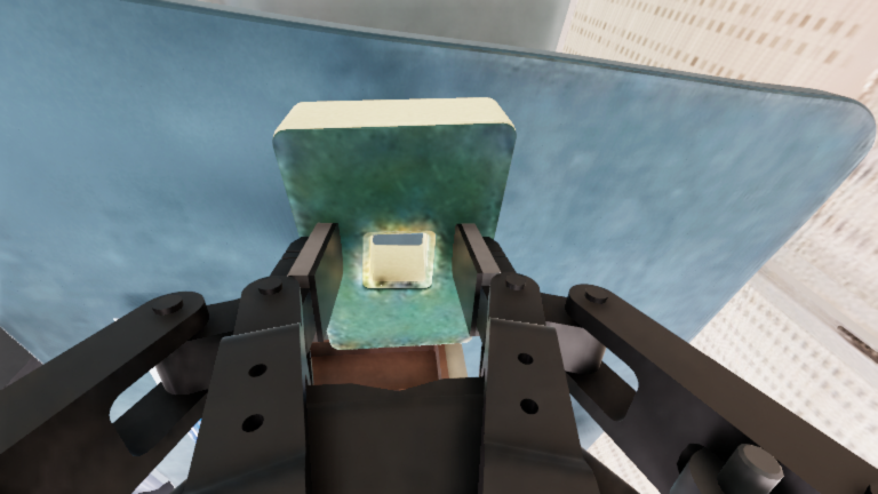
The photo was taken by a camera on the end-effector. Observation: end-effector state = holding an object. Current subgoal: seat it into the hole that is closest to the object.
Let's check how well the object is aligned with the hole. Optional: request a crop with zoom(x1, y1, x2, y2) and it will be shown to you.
zoom(230, 84, 640, 494)
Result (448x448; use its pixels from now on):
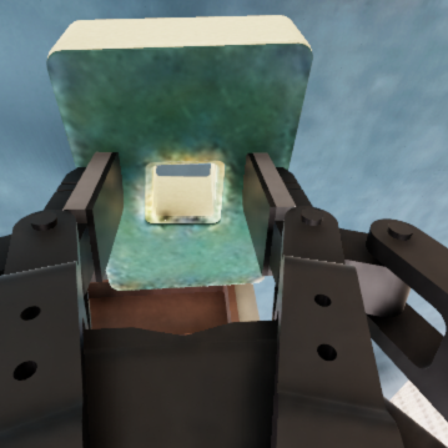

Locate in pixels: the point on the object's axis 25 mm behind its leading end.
(187, 228)

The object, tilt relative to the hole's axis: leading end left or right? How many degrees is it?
1° right

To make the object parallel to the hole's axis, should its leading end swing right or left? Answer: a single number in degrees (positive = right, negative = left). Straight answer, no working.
-1

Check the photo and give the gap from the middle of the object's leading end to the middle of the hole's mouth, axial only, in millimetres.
17.1

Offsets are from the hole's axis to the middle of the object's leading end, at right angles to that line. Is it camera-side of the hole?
No.

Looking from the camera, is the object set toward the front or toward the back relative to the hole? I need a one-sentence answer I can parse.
It is set toward the back.

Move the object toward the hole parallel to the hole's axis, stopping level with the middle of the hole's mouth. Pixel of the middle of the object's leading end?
(188, 285)

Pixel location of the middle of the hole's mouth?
(154, 306)

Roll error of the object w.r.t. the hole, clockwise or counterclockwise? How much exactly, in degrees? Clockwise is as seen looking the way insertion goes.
1° clockwise

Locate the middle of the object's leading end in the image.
(188, 264)

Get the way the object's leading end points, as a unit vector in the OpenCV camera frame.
[-0.05, 0.78, 0.63]

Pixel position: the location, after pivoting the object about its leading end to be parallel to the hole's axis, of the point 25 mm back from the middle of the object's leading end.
(188, 228)

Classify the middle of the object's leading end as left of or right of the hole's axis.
Right
